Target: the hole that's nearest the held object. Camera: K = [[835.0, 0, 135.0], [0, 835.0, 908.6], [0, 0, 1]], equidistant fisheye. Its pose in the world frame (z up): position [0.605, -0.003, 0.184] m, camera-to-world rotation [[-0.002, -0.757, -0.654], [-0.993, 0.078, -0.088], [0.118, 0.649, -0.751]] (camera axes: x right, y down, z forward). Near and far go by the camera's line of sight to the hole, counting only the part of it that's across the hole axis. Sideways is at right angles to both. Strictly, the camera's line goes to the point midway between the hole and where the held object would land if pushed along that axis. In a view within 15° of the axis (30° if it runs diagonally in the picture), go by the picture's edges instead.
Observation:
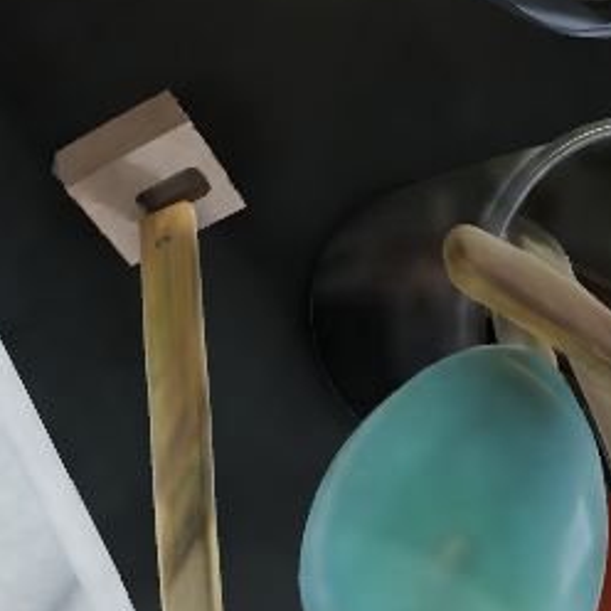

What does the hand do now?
Tilt the held object's tail end 11° right and 7° towards the camera, pivoting on its leading end. Shift the held object 5 mm right and 5 mm towards the camera. Then guide it straight in.
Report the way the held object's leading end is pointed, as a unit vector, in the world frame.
[0.69, -0.07, -0.72]
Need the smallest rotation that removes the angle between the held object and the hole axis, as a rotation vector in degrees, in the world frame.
[6, 12, 4]
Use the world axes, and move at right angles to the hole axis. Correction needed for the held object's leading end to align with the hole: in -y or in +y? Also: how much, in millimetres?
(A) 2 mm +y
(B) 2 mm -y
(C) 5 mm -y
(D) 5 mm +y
B
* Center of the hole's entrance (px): x=173, y=193
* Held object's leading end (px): x=166, y=213
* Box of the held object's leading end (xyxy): [138, 198, 193, 228]
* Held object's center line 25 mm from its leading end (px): x=169, y=257
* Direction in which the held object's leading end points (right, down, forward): [-0.01, -1.00, 0.09]
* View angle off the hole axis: 27°
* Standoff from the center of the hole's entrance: 2 mm
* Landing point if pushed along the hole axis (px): x=165, y=211
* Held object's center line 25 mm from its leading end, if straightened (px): x=181, y=245
